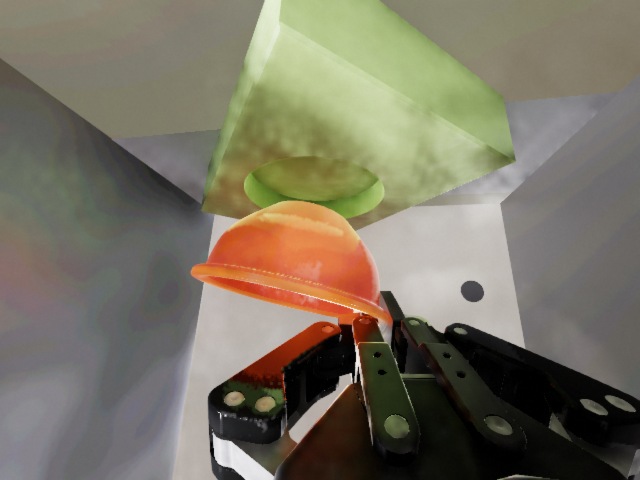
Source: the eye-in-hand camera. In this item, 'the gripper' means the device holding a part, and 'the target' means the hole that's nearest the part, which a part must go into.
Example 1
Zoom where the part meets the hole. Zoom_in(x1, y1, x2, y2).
zoom_in(170, 70, 440, 340)
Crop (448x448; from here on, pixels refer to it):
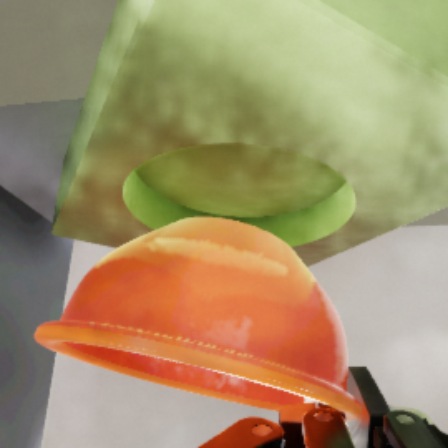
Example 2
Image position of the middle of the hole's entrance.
[239, 209]
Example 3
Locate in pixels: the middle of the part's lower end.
[233, 248]
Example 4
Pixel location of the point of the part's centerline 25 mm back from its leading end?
[217, 309]
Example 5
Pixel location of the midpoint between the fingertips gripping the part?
[333, 391]
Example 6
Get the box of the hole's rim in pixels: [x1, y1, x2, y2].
[122, 143, 355, 250]
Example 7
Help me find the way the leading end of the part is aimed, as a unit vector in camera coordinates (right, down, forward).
[0.22, -0.92, 0.32]
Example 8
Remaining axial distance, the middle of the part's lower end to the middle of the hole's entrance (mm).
8.8 mm
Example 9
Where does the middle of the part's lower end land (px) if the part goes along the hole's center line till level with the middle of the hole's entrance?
[234, 226]
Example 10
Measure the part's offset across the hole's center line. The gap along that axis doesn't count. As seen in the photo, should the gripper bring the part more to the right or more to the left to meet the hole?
It should bring it more to the right.
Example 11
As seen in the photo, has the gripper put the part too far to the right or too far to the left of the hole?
It has put it too far to the left.
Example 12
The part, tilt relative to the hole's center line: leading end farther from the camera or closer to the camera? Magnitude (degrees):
1° farther
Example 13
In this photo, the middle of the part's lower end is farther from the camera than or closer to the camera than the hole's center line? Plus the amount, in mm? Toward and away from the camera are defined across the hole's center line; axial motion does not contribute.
15.0 mm farther
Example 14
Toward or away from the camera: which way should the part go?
Toward the camera
